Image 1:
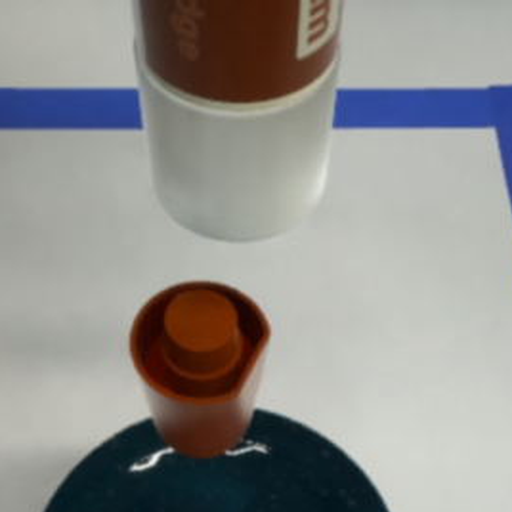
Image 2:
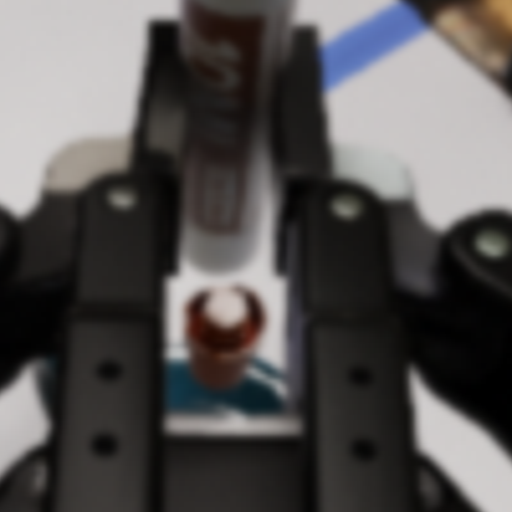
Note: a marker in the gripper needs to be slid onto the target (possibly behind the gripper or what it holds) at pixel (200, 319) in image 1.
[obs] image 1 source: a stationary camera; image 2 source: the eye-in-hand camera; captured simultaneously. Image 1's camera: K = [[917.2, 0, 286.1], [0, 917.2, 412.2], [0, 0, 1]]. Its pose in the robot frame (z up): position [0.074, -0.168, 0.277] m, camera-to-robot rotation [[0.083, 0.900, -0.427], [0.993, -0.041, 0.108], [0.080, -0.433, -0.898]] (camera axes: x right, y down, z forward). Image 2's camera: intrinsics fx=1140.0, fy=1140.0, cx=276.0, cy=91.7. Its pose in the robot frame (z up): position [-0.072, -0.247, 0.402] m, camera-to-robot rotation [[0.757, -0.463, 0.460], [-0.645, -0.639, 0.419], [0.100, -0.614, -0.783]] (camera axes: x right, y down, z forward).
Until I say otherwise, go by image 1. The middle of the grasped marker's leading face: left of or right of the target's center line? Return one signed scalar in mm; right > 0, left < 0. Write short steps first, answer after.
Leading end at (237, 174), target at (200, 319)
Gap along the axis ≈ 26.1 mm
Pushed straight on, it lands at (231, 311)
Its miss has a component of 30.2 px right
Scale that way ≈ 7.92 px/mm
Offset = 30.2 / 7.92 = 3.8 mm
=> 3.8

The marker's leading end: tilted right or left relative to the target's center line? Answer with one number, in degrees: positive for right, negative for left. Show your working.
Leading end at (237, 174)
10 mm back along its center line: (237, 97)
If it were straight, that would be at (241, 101)
The difference has a component of 3.6 px left
At about 10.9 px/mm, that's 3.6 / 10.9 = 0.3 mm
Its upper end leans asin(0.3 / 10) = 2° that way, so its leading end points right
=> 2

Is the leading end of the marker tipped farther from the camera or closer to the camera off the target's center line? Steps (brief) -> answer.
Leading end at (237, 174)
10 mm back along its center line: (237, 97)
If it were straight, that would be at (241, 101)
The difference has a component of 3.9 px farther from the camera
At about 8.2 px/mm, that's 3.9 / 8.2 = 0.5 mm
Its upper end leans asin(0.5 / 10) = 3° that way, so its leading end points closer to the camera
=> Closer

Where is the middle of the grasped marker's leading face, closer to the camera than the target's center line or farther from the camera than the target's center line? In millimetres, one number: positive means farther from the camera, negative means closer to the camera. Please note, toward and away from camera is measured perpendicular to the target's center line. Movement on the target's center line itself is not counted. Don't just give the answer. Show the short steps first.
Image 1: leading end at (237, 174), target at (200, 319)
Image 2: leading end at (218, 236), target at (226, 307)
Let g be the gap along the axis, d the offset away from image 1's camera, and s the offset to the right in image 1
s ≈ 3.8 mm
In image 1 it looks 14.7 mm out along the axis: 0.52 g + 0.85 d - 0.03 s = 14.7
In image 2 it looks 13.8 mm out along the axis: 0.46 g - 0.6 d + 0.66 s = 13.8
Solving: g = 26.3 mm, d = 1.3 mm
=> 1.3

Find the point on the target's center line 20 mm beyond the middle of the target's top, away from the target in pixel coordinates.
(200, 221)

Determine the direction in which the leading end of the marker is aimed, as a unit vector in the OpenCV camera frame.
[-0.05, 0.48, 0.88]

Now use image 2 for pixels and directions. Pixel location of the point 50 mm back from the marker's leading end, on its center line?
(230, 94)

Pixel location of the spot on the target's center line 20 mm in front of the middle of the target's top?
(233, 261)

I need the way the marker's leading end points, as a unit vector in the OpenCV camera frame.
[-0.08, 0.57, 0.82]

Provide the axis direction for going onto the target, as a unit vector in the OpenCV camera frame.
[-0.10, 0.61, 0.78]

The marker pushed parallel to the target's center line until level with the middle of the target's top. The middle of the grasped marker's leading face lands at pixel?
(211, 297)

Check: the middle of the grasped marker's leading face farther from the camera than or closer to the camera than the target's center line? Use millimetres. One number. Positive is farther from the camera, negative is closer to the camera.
2.0

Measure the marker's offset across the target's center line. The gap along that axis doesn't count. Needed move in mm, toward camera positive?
2.0 mm
